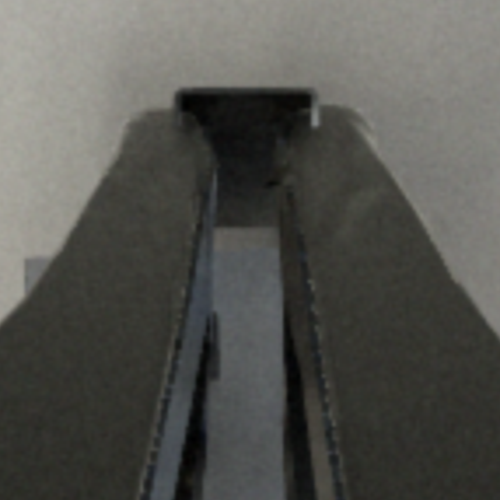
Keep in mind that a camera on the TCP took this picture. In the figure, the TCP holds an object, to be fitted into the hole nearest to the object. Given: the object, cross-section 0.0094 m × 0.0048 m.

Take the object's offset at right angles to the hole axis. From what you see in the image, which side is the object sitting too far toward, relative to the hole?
The right
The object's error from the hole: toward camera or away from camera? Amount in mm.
Toward camera, 4.1 mm.
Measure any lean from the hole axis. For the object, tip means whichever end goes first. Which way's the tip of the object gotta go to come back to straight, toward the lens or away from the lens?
Toward
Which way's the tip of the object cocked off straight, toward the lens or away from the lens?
Away
